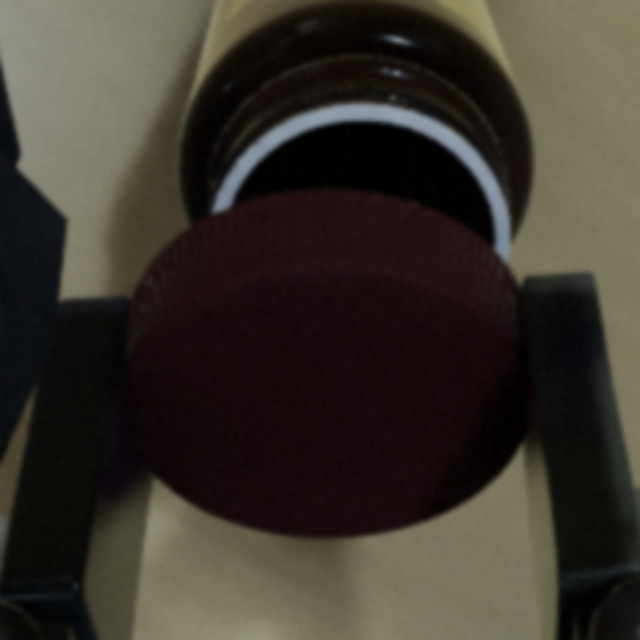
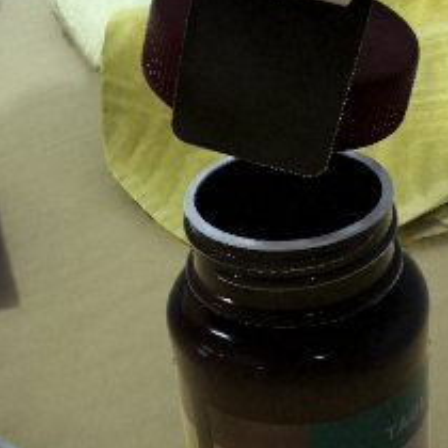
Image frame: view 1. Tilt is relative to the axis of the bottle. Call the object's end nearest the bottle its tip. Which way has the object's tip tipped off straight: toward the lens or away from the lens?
Toward the lens, by 16°.
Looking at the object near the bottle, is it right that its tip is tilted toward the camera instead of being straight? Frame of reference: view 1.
Yes
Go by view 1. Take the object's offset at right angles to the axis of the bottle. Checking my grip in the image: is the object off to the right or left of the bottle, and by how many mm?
Left, 4 mm
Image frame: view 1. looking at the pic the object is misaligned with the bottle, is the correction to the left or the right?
to the right
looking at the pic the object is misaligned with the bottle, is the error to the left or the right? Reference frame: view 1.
to the left
